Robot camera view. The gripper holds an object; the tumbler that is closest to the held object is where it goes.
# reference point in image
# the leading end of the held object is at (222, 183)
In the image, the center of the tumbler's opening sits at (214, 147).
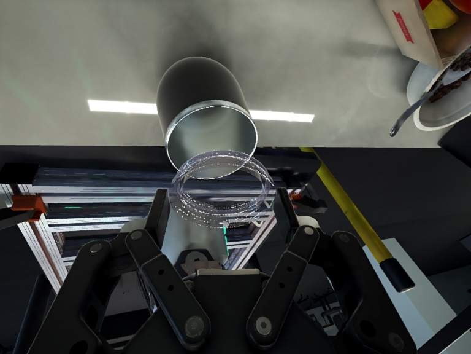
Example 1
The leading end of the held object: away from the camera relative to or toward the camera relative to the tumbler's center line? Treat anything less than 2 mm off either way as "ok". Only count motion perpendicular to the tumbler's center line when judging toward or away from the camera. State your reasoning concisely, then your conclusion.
Leading end at (222, 183), tumbler at (214, 147)
Gap along the axis ≈ 33.6 mm
Pushed straight in, it lands at (214, 155)
Its miss has a component of 7.7 px away from the camera
Scale that way ≈ 0.88 px/mm
Offset = 7.7 / 0.88 = 8.8 mm
Answer: away
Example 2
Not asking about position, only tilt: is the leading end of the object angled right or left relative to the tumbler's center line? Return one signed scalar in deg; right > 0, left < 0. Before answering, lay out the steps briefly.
Leading end at (222, 183)
10 mm back along its center line: (223, 193)
If it were straight, that would be at (225, 193)
The difference has a component of 2.7 px left
At about 1.34 px/mm, that's 2.7 / 1.34 = 2.0 mm
Its back end leans asin(2.0 / 10) = 12° that way, so its leading end points right
Answer: +12
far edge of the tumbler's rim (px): (222, 175)
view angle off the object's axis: 49°
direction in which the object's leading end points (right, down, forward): [-0.05, -0.74, 0.67]
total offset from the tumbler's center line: 8.9 mm
